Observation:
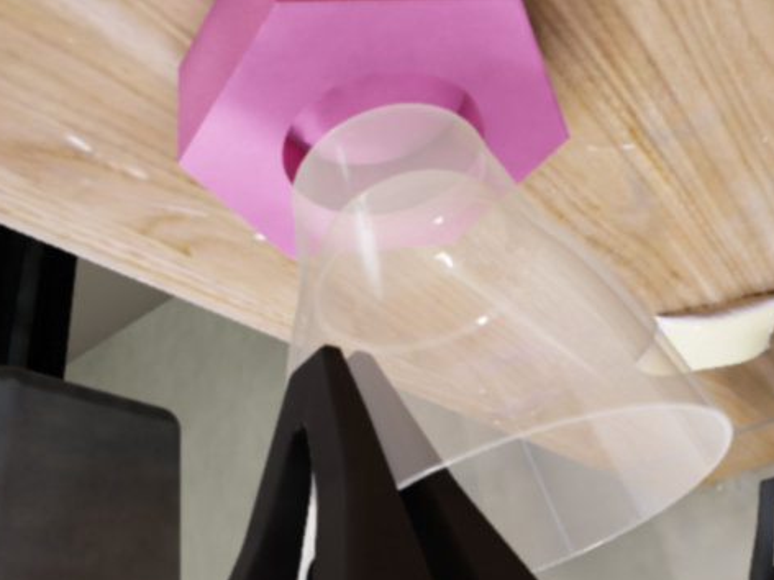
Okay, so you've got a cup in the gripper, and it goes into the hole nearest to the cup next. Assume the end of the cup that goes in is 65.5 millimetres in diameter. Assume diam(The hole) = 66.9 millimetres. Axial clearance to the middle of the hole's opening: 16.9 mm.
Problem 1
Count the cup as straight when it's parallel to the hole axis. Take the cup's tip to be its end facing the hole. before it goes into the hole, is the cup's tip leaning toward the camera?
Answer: no
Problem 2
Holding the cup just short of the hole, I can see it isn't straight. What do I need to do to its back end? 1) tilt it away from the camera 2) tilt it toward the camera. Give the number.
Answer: 1
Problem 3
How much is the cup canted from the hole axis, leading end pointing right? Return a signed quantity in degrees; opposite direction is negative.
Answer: -6
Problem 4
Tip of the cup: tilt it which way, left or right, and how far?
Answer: 6° to the right
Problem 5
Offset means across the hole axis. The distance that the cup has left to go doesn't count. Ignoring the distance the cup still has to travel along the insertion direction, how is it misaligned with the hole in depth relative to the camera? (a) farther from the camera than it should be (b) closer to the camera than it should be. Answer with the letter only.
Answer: b
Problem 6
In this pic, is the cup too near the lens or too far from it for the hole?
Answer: Too near
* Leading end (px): (389, 179)
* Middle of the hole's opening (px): (385, 151)
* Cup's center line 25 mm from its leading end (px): (411, 238)
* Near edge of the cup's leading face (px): (370, 106)
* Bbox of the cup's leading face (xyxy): [293, 100, 479, 244]
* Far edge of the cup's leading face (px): (403, 238)
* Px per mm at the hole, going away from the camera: 2.1
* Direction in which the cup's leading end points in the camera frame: [-0.27, -0.72, 0.64]
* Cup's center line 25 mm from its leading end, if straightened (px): (404, 244)
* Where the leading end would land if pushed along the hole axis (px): (379, 140)
